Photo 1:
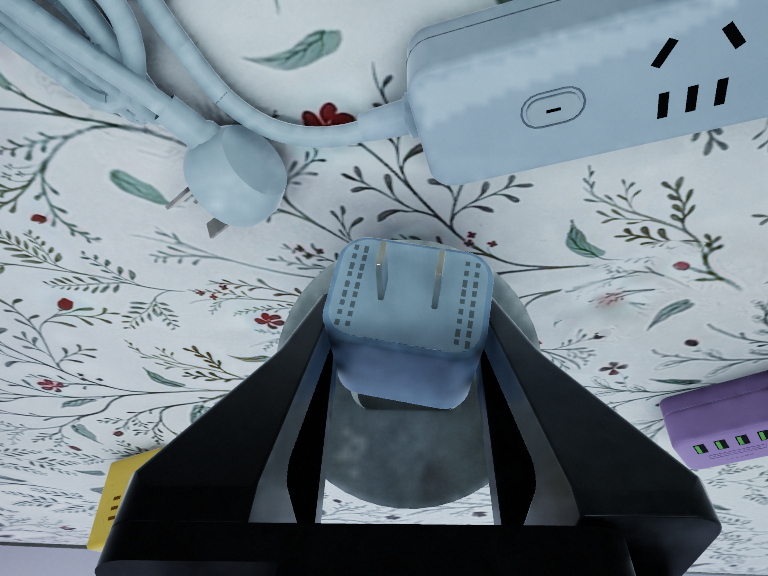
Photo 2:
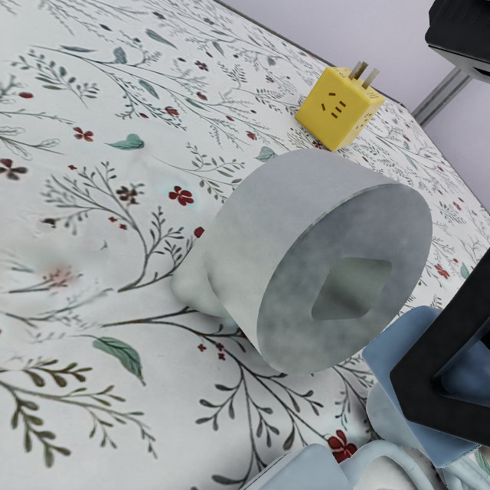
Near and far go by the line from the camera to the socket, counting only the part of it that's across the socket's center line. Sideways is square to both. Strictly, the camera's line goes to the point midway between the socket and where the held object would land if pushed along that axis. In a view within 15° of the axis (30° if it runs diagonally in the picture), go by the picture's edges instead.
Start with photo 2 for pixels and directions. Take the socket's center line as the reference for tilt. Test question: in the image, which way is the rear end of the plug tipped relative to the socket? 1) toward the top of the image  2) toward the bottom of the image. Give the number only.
2
